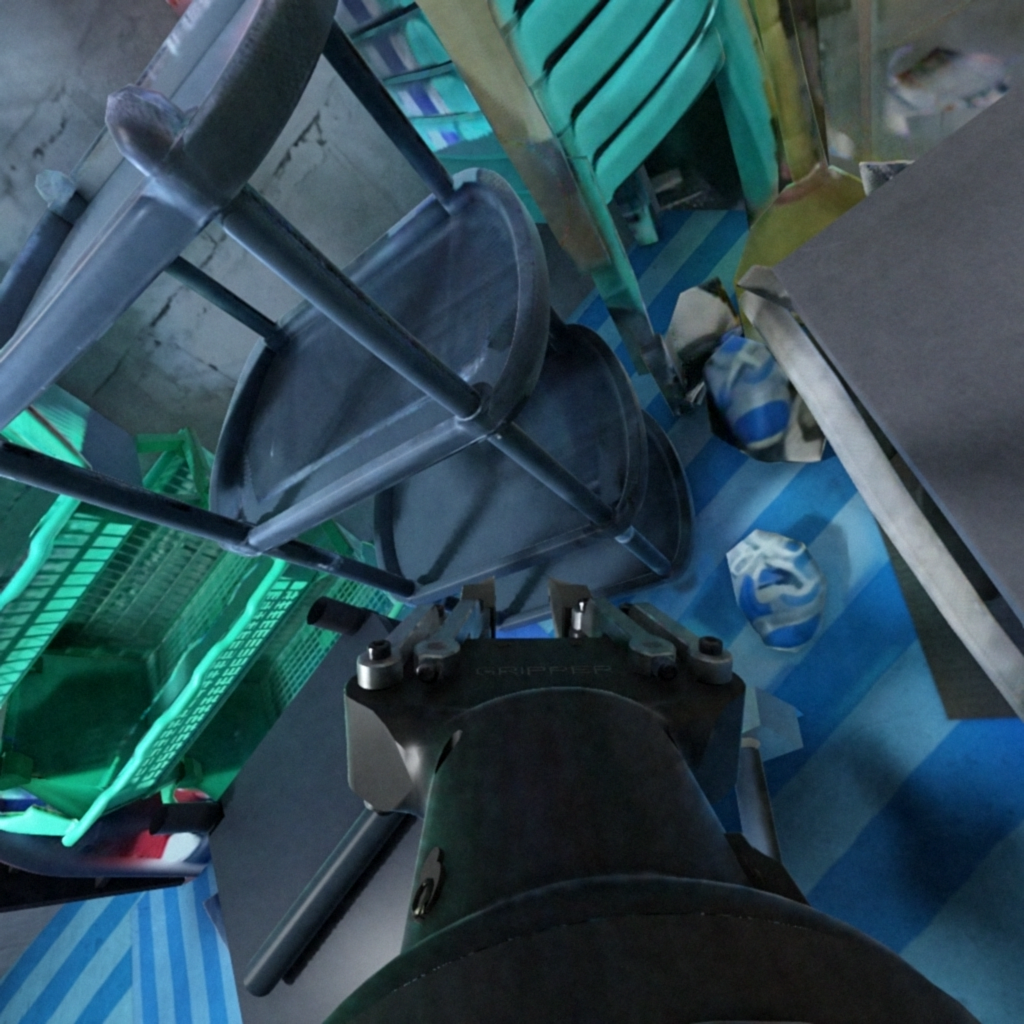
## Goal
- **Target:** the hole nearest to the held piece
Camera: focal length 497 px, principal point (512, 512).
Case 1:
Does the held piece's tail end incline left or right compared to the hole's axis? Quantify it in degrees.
right, 3°

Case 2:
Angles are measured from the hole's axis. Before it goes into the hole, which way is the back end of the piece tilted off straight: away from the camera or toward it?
The back end is tilted 3° away from the camera.

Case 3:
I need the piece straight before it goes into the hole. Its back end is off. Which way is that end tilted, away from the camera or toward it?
Away from the camera.

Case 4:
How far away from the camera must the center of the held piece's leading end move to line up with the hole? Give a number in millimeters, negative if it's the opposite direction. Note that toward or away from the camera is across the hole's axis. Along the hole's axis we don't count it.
-0.2

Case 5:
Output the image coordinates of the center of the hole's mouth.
(744, 745)

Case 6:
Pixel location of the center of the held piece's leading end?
(744, 752)

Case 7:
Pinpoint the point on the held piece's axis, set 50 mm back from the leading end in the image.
(754, 806)

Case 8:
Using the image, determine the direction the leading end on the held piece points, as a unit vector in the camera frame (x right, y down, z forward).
[0.15, -0.66, 0.74]

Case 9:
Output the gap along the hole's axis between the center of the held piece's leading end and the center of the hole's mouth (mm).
8.2 mm

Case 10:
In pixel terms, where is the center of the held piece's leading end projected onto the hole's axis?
(745, 752)

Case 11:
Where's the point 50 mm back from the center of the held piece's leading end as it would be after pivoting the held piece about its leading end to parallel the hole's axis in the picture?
(751, 804)

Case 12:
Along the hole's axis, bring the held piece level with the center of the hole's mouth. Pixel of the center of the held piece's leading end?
(743, 745)
